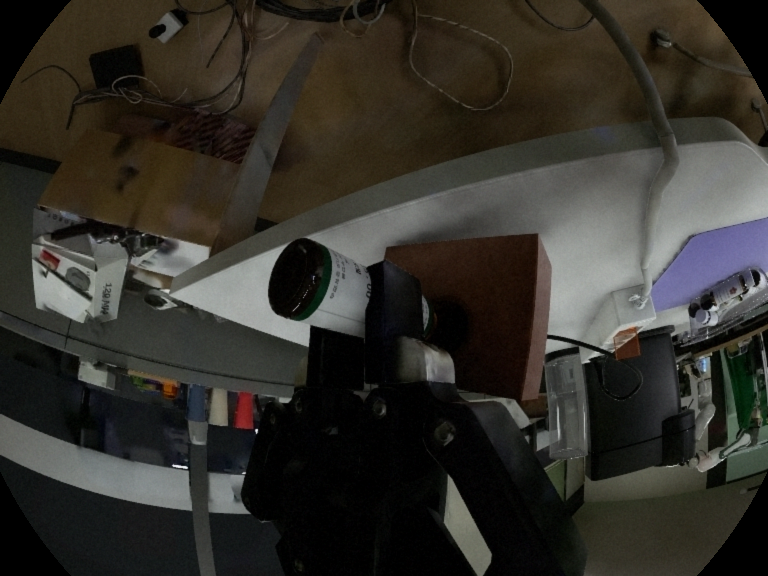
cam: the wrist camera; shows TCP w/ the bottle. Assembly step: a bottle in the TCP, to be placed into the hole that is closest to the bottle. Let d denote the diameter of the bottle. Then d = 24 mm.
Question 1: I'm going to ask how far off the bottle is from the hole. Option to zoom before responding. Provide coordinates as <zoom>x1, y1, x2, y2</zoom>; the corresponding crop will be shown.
<zoom>230, 210, 510, 490</zoom>
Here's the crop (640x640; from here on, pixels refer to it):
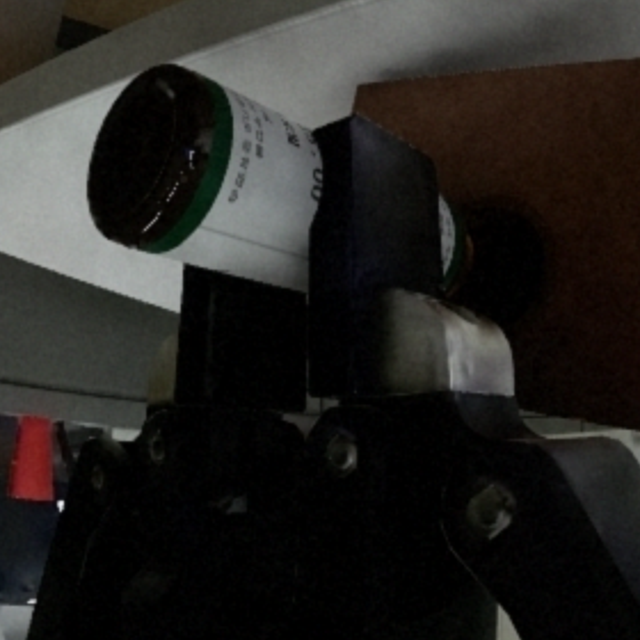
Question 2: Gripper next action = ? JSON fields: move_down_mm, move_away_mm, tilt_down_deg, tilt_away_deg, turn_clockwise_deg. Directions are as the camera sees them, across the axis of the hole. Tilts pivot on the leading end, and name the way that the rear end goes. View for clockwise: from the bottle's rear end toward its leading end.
{"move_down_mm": -2.1, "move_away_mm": -4.6, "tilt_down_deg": -2, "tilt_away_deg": 1, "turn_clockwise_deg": 0}
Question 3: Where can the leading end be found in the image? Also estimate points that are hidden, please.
(438, 259)
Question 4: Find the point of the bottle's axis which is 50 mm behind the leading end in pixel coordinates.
(250, 192)
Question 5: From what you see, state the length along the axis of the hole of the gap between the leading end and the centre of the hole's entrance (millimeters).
10.5 mm
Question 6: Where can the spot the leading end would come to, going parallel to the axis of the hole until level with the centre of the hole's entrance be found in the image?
(464, 270)
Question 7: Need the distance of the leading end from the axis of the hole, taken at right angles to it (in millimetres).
5.0 mm
